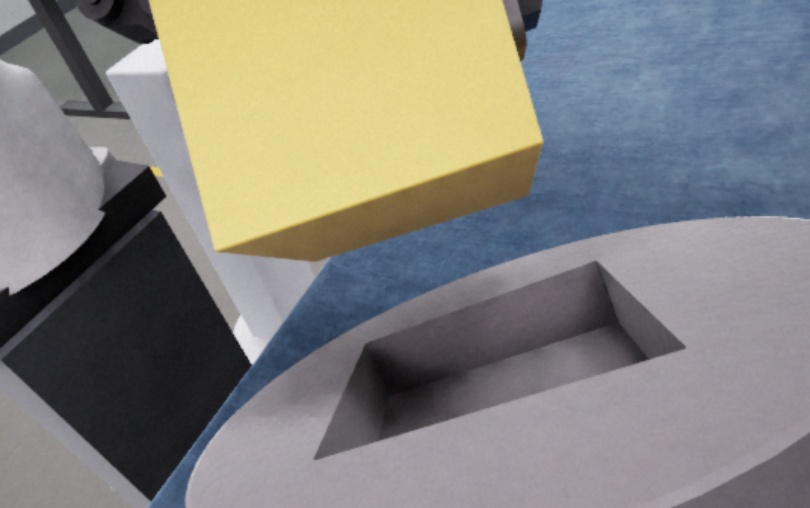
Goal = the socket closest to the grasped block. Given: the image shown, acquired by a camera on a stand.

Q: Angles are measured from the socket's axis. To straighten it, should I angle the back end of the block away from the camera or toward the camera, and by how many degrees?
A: Toward the camera, 14 degrees

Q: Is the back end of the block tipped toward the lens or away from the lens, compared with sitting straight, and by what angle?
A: Away from the lens, 14°

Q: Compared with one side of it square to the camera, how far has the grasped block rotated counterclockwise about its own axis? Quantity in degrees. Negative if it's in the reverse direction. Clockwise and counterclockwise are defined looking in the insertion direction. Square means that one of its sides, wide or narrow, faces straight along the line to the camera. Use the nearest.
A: -8

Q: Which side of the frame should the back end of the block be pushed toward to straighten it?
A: Left

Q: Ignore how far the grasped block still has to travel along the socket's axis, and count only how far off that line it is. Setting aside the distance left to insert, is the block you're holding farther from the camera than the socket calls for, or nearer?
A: Farther

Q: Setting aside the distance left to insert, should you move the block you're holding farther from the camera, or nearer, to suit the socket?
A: Nearer
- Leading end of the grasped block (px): (396, 219)
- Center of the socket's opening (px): (476, 344)
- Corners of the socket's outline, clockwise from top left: (365, 343), (596, 260), (687, 348), (312, 461)
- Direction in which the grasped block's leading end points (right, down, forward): [0.26, 0.96, -0.04]
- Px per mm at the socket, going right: 4.3
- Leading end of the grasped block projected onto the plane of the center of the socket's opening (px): (445, 337)
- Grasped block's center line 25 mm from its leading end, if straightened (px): (357, 126)
